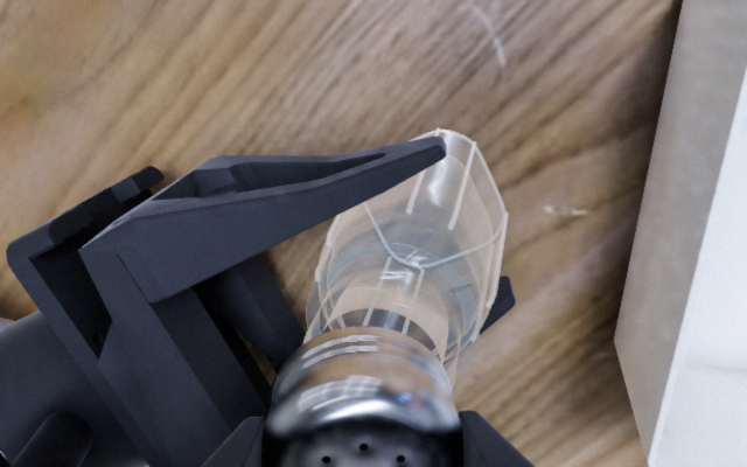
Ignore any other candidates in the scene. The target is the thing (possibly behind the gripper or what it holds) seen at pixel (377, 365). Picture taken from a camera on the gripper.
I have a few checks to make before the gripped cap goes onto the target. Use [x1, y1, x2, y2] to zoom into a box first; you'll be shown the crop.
[170, 177, 460, 467]
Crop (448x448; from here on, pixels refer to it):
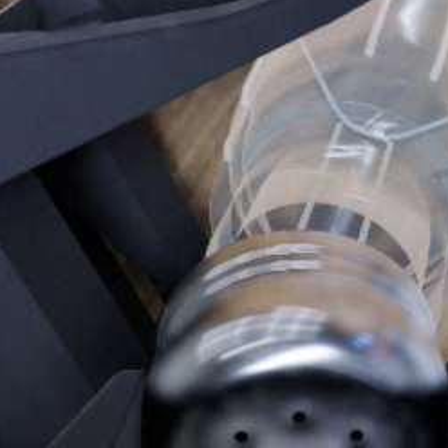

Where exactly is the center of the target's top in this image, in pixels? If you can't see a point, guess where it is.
(320, 291)

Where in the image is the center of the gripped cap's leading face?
(297, 349)

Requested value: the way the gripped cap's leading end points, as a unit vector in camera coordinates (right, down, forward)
[-0.03, -0.40, 0.92]

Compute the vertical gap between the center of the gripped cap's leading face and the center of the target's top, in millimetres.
6.8 mm

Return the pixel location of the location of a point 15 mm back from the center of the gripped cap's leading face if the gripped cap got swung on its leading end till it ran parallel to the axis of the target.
(267, 435)

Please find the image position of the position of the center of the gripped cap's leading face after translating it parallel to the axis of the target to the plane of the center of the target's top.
(308, 316)

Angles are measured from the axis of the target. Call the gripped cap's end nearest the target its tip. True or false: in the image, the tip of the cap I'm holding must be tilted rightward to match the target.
True

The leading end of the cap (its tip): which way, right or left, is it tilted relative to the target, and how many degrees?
Left, 12°

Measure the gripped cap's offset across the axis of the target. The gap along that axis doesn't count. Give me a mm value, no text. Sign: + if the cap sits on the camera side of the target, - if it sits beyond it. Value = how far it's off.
-4.2

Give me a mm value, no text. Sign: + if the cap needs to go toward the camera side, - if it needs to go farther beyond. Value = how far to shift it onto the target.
4.2
